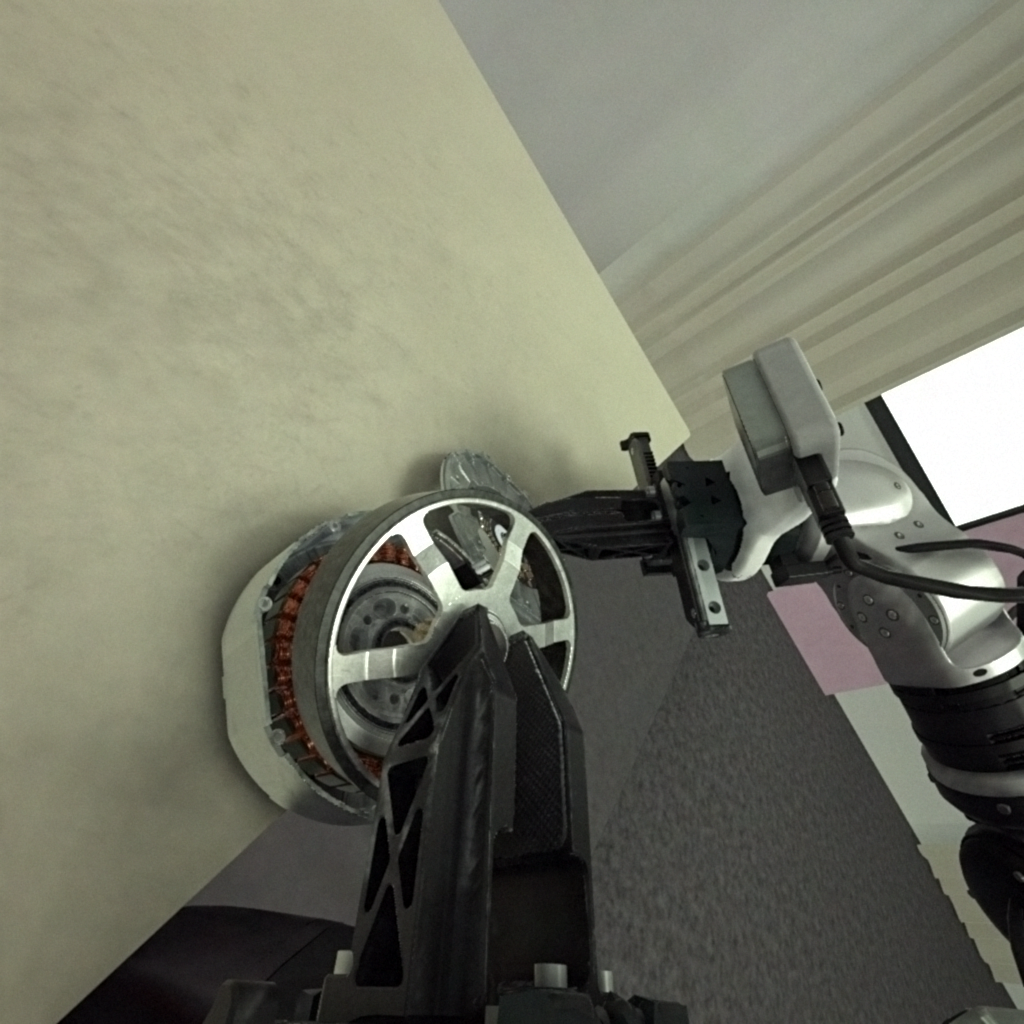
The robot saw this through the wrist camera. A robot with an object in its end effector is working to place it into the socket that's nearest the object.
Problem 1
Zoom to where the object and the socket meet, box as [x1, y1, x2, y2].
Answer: [340, 600, 470, 730]
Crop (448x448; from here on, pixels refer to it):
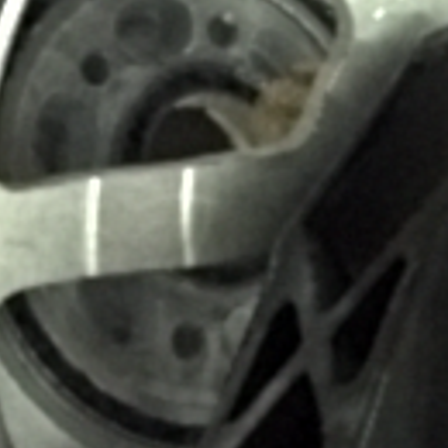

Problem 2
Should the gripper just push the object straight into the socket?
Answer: Not yet. Tilt the object's back end 19 degrees up in the image and 12 degrees away from the camera, pivoting on its leading end. Shift the object 3 mm down in the image. Then slide it straight in.

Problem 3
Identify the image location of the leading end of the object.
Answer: (280,115)

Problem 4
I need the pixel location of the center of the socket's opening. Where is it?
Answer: (218,174)

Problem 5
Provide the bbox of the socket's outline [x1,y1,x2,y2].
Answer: [147, 94, 285, 257]

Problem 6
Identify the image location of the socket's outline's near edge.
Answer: (153,202)

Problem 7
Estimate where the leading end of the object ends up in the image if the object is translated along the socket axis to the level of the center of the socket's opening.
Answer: (210,146)
